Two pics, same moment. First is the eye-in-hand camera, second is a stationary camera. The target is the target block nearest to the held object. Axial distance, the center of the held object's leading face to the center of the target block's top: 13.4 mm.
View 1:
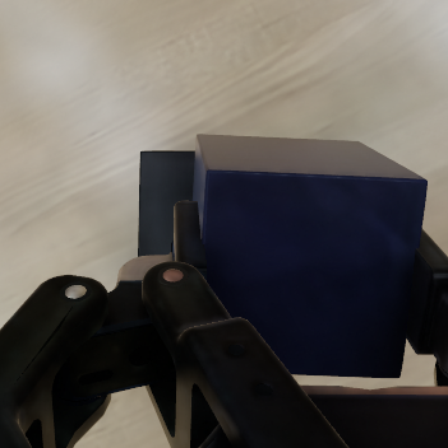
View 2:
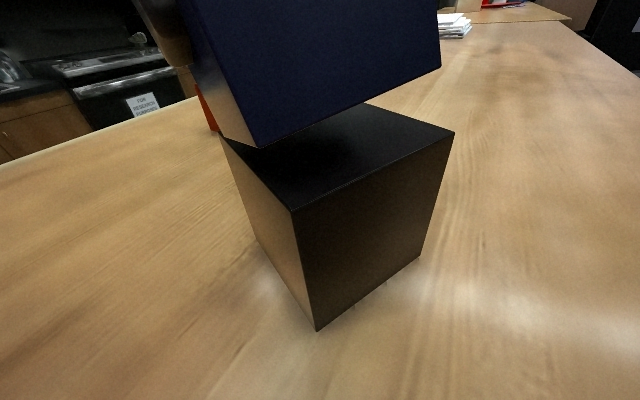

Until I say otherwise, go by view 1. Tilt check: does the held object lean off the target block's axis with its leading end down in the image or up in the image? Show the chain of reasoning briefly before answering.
Leading end at [271, 215]
50 mm back along its center line: [307, 280]
If it were straight, that would be at [286, 214]
The difference has a component of 66.4 px down in the image
At about 4.41 px/mm, that's 66.4 / 4.41 = 15.1 mm
Its tail end leans asin(15.1 / 50) = 18° that way, so its leading end points up in the image
Answer: up

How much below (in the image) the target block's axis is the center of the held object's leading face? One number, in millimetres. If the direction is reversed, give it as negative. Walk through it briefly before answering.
Leading end at [271, 215], target block at [235, 248]
Gap along the axis ≈ 13.4 mm
Pushed straight on, it lands at [268, 215]
Its miss has a component of 33.0 px up in the image
Scale that way ≈ 3.02 px/mm
Offset = 33.0 / 3.02 = 10.9 mm
Answer: -10.9

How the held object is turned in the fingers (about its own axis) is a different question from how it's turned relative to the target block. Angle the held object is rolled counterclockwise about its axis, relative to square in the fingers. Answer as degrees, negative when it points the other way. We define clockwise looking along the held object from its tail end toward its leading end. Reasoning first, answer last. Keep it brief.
Across its leading end, its midline runs from [191, 211] to [350, 218]
Square in the fingers, that would run from [191, 213] to [351, 216]
So it's rolled about 2° clockwise
Answer: -2

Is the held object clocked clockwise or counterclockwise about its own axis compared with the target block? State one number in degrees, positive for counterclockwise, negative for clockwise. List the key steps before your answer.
Across its leading end, its midline runs from [191, 211] to [350, 218]
Matched to the target block, that would run from [191, 215] to [351, 214]
So it's rolled about 3° clockwise
Answer: -3

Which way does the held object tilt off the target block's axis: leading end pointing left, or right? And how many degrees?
5 degrees left

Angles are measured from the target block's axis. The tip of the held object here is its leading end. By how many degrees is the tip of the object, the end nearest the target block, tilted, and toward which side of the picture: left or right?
5° to the left
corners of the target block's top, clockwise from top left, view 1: [138, 149], [336, 150], [338, 353], [135, 346]
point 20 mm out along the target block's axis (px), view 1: [236, 251]
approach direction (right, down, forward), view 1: [0.09, 0.09, 0.99]
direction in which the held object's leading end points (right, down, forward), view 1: [0.00, -0.21, 0.98]
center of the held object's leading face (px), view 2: [313, 109]
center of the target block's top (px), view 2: [324, 130]
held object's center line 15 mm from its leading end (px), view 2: [295, 53]
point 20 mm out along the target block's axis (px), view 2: [321, 72]
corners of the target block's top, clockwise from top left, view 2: [214, 130], [340, 94], [458, 131], [290, 212]
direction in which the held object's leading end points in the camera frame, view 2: [0.32, 0.84, 0.43]
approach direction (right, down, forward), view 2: [0.07, 0.77, 0.63]
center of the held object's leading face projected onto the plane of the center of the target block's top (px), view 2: [317, 149]

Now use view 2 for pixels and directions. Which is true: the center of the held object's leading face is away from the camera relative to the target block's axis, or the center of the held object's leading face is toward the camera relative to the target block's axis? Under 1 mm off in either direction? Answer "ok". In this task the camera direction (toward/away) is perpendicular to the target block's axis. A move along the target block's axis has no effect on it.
toward

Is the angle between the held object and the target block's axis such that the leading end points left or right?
right

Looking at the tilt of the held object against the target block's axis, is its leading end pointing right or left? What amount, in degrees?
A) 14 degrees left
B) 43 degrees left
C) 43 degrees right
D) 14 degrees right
D

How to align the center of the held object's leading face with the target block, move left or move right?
right

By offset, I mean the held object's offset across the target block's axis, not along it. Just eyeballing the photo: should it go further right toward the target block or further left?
It should go further right.
